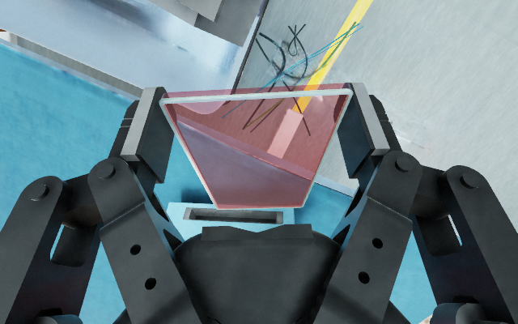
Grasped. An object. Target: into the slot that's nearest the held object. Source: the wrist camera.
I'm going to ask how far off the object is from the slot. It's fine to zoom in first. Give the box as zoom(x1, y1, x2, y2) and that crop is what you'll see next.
zoom(140, 30, 380, 270)
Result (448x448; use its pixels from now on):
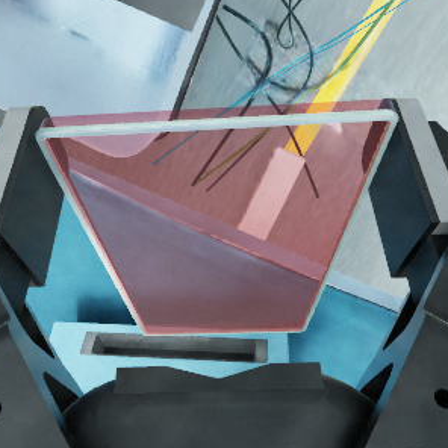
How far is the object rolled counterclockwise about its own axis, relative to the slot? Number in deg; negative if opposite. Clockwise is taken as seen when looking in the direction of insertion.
4
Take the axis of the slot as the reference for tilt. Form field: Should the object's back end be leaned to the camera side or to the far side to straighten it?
The back end should be leaned 3° to the far side.
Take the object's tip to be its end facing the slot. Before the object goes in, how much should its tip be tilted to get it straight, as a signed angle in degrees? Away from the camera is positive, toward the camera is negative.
-3°
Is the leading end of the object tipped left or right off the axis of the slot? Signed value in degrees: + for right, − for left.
1
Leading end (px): (224,329)
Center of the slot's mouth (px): (174,346)
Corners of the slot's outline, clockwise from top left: (95,333), (256,340), (256,361), (90,353)
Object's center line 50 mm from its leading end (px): (221,277)
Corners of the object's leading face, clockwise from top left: (146,325), (302,320), (304,333), (145,337)
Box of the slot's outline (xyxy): [90, 333, 256, 361]
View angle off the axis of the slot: 24 degrees
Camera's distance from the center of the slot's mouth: 21.1 cm
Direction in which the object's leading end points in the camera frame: [0.02, 0.55, 0.84]
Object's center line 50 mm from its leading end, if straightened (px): (224,270)
